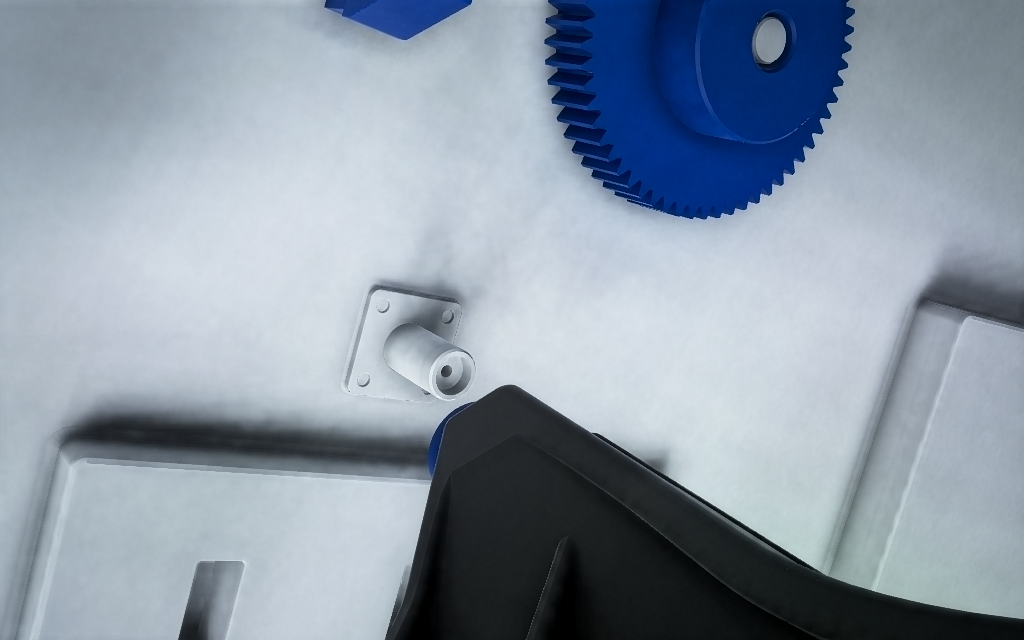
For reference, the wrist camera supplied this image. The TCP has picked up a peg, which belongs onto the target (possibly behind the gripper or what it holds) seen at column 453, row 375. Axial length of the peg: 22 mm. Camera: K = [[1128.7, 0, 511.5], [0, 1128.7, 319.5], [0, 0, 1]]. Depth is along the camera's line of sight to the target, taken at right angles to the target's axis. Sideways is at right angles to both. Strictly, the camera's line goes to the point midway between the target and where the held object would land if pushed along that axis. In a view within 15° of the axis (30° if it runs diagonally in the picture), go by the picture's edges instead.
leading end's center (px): [473, 450]
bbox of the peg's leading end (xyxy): [426, 400, 517, 501]
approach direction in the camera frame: [-0.55, -0.26, 0.79]
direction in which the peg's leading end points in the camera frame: [-0.50, -0.18, 0.84]
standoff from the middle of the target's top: 18.3 mm
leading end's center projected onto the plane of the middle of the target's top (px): [408, 407]
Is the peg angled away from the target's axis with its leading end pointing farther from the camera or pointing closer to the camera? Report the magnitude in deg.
6° farther
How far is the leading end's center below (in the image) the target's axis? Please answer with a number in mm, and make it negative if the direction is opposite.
7.6
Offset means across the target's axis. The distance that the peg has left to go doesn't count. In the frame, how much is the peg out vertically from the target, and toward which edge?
7.6 mm, toward the bottom edge
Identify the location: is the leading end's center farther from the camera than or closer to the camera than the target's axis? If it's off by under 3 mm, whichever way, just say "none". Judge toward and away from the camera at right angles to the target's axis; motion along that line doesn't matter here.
closer
